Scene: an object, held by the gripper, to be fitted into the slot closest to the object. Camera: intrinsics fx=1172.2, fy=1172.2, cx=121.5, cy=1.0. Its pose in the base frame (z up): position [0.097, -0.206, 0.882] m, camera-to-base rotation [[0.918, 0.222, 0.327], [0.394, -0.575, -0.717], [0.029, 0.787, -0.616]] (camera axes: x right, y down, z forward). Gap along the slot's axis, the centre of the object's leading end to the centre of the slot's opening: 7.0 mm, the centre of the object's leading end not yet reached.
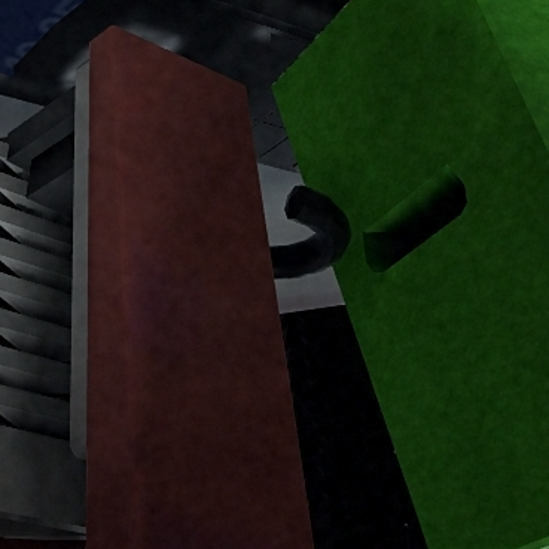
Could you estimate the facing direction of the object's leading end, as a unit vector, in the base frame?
[0.96, -0.25, 0.11]

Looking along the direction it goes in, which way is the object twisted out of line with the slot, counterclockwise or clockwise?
It's twisted 4° clockwise out of line.

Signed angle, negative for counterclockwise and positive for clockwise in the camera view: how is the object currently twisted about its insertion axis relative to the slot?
4°

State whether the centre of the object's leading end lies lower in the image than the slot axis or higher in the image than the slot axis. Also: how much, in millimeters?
4 mm lower

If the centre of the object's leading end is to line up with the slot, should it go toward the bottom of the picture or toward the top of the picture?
up

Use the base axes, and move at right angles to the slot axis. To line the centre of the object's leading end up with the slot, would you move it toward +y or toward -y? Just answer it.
+y

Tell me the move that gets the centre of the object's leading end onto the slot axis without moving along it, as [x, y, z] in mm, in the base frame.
[-0.1, 9.4, -0.6]

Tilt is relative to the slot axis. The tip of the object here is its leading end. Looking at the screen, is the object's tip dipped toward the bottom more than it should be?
Yes

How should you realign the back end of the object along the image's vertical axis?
Tilt it down

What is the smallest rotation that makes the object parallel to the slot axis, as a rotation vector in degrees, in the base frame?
[3, 18, 14]

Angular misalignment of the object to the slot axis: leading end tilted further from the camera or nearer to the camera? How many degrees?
7° further

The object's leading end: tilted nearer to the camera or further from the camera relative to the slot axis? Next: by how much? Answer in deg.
7° further

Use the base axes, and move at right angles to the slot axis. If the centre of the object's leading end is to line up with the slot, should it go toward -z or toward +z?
-z

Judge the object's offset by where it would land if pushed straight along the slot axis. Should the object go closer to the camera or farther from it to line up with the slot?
Closer

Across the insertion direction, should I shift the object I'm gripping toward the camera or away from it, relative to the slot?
I should shift it toward the camera.
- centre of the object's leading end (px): (327, 261)
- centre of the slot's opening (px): (411, 222)
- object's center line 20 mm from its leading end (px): (207, 202)
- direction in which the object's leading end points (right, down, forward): [0.79, 0.45, 0.43]
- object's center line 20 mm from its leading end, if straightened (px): (189, 269)
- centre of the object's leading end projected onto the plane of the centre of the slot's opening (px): (371, 258)
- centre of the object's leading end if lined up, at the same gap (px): (366, 224)
